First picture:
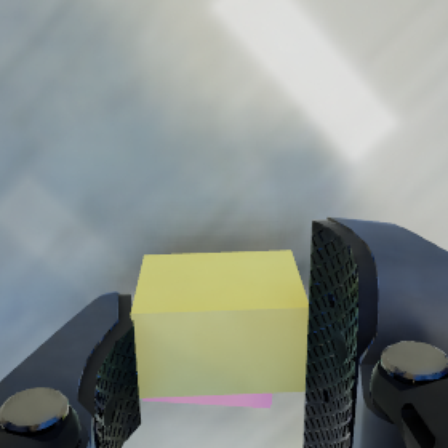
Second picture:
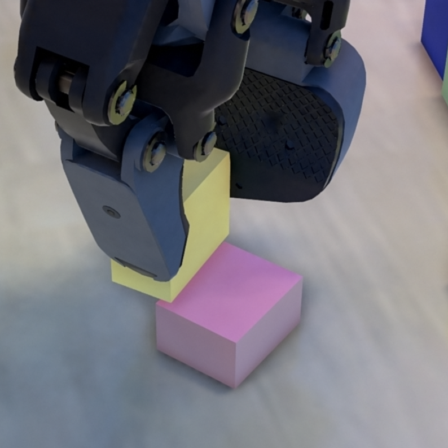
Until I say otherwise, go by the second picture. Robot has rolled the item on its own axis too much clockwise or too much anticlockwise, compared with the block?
anticlockwise
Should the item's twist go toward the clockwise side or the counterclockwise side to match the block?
clockwise
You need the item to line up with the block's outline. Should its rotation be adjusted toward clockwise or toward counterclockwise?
It should be adjusted toward clockwise.
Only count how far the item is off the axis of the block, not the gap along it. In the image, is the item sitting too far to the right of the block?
No
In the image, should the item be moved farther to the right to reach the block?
Yes
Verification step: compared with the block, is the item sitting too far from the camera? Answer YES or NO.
YES
